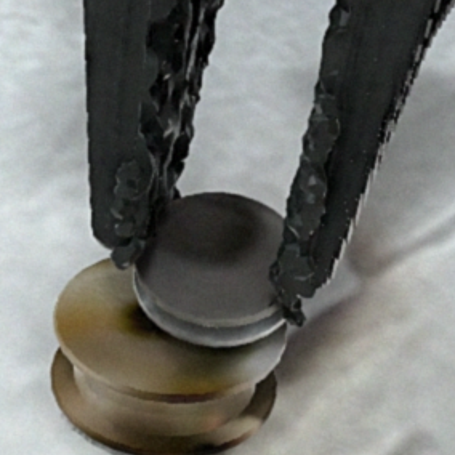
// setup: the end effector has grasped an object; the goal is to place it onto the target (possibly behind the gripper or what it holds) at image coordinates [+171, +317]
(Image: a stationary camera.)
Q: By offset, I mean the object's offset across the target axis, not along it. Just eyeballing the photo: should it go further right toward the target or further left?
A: It should go further left.

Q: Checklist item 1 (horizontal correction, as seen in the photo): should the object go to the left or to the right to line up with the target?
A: Left

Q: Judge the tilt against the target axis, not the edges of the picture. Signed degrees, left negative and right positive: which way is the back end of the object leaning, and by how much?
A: -2°

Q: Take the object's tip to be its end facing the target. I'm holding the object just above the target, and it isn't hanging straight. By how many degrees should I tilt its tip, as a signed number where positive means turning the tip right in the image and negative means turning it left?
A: -2°

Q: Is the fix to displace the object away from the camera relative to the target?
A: No

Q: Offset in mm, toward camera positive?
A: -2.5 mm

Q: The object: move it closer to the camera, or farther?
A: Closer

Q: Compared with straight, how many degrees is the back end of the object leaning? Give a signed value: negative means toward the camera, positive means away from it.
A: -14°
